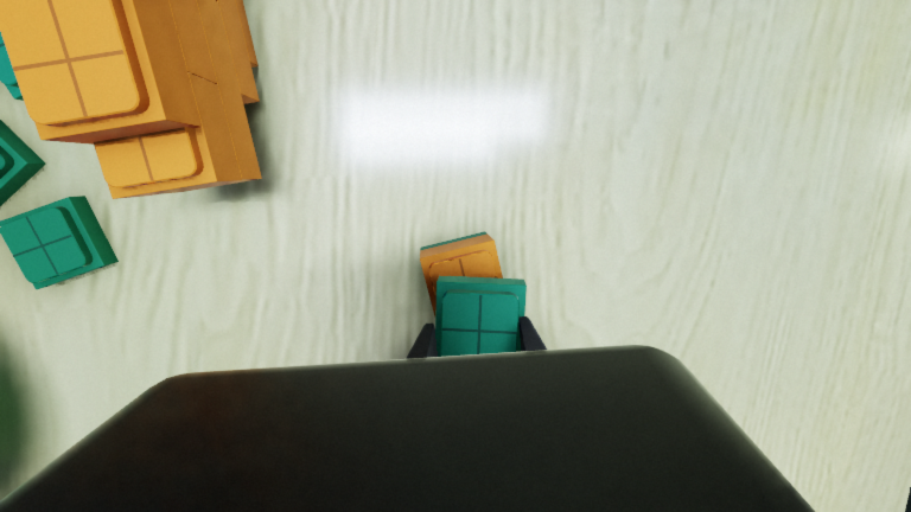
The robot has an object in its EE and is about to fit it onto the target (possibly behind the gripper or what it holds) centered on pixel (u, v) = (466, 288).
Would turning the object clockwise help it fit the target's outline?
No.
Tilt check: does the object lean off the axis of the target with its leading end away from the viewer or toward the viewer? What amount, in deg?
away, 3 degrees
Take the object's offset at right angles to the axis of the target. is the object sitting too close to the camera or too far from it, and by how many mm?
too far from the camera, 8.3 mm
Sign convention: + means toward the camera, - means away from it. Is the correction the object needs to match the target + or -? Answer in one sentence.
The correction is +.
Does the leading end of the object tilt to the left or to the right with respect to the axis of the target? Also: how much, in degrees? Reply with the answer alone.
right, 7 degrees
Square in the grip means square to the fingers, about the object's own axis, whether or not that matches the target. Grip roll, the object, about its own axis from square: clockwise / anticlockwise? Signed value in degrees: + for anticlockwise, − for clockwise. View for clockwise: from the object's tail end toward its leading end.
-7
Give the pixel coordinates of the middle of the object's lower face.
(479, 318)
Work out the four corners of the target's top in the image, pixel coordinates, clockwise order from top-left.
(426, 265), (491, 249), (505, 311), (442, 327)
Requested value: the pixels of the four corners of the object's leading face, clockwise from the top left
(439, 275), (524, 279), (519, 359), (437, 355)
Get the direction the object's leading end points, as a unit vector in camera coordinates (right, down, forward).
[0.06, -0.18, 0.98]
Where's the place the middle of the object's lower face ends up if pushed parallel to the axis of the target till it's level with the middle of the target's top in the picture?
(475, 306)
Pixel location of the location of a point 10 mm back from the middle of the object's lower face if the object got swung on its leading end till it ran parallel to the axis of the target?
(483, 327)
